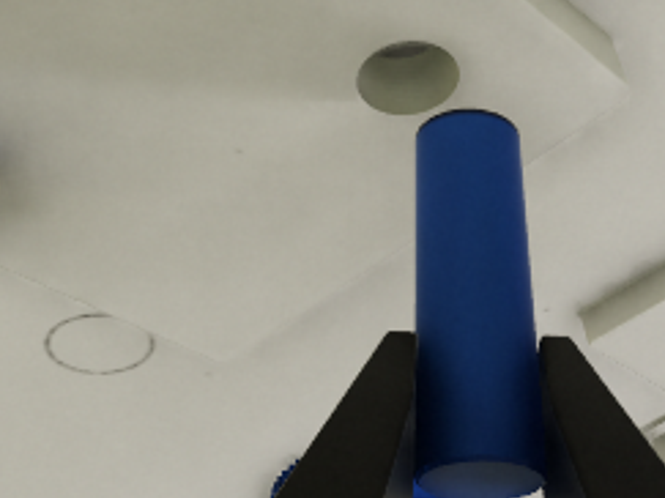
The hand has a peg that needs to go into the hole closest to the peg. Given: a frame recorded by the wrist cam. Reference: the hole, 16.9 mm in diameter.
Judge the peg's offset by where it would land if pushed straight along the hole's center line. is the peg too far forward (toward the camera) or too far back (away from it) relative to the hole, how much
too far back, 1.8 mm
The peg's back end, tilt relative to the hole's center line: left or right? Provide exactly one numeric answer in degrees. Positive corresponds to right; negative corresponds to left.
-7
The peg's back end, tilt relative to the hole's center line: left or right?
Left
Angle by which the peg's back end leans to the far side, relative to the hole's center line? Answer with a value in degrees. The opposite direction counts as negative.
+7
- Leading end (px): x=467, y=136
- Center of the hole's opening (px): x=408, y=80
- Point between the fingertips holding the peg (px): x=485, y=351
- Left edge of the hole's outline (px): x=357, y=88
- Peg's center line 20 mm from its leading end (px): x=472, y=257
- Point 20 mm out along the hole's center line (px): x=422, y=176
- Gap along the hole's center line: 12.4 mm
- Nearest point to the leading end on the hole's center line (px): x=416, y=137
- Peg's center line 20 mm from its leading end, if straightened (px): x=488, y=245
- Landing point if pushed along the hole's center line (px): x=455, y=79
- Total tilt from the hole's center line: 10 degrees
